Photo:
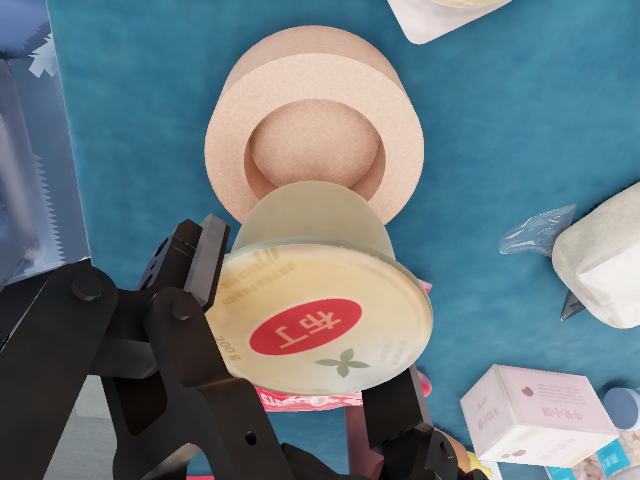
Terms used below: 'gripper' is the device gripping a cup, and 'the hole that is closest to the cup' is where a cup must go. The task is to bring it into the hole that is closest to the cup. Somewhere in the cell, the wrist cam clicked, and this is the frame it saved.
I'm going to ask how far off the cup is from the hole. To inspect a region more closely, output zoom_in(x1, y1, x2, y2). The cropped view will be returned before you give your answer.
zoom_in(90, 40, 470, 420)
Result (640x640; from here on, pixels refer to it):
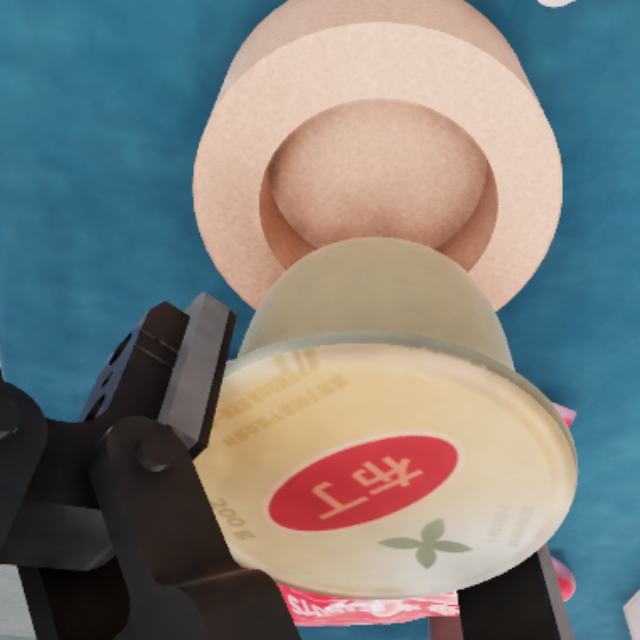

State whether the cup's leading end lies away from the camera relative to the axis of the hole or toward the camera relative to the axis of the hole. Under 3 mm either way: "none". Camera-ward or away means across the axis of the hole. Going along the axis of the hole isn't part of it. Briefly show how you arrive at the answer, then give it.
Leading end at (378, 327), hole at (379, 215)
Gap along the axis ≈ 32.1 mm
Pushed straight in, it lands at (375, 253)
Its miss has a component of 38.5 px away from the camera
Scale that way ≈ 3.14 px/mm
Offset = 38.5 / 3.14 = 12.3 mm
Answer: away

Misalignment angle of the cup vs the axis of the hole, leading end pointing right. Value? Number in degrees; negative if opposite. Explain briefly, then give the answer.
Leading end at (378, 327)
50 mm back along its center line: (370, 496)
If it were straight, that would be at (382, 496)
The difference has a component of 12.5 px left
At about 5.28 px/mm, that's 12.5 / 5.28 = 2.4 mm
Its rear end leans asin(2.4 / 50) = 3° that way, so its leading end points right
Answer: 3

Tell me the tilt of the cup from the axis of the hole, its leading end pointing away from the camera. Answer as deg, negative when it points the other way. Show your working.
If it were straight, the cup would be seen about 40° from end-on
It's seen about 40° from end-on
Its rear end leans 40 - 40 = 0°
Answer: 0

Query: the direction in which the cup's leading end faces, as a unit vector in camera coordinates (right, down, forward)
[0.02, -0.65, 0.76]

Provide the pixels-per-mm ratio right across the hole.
3.7

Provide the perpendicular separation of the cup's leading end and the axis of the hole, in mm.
12.3 mm
